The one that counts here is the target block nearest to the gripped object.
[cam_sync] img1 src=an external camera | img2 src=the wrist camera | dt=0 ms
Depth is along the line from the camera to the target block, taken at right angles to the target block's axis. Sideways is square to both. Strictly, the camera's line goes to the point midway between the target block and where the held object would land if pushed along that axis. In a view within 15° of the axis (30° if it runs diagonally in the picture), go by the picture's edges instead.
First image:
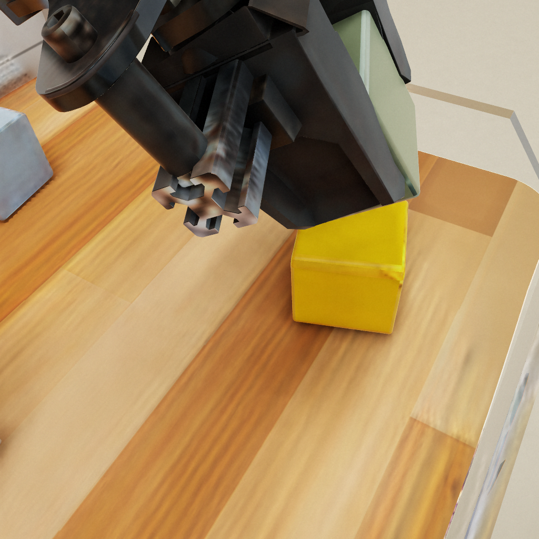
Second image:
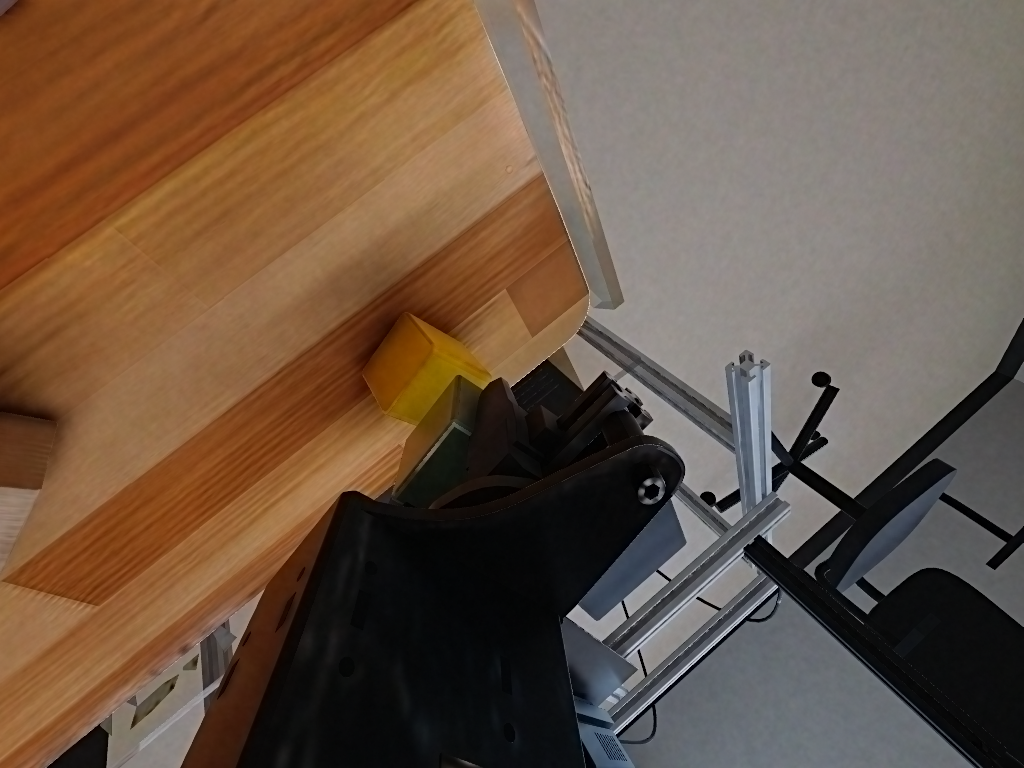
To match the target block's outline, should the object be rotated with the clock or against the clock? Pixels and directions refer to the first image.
with
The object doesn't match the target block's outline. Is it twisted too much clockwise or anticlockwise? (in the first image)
anticlockwise
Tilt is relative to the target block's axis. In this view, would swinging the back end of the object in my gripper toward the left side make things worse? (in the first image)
Yes
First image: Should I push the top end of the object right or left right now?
Right
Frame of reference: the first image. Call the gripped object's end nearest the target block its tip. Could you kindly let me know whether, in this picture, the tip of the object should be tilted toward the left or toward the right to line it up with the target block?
The tip should be tilted toward the left.
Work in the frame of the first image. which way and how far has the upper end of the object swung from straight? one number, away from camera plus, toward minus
-8°
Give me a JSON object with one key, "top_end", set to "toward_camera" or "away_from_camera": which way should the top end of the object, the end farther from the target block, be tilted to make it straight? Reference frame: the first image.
{"top_end": "away_from_camera"}
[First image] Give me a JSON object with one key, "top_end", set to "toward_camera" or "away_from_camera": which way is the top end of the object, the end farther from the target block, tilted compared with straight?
{"top_end": "toward_camera"}
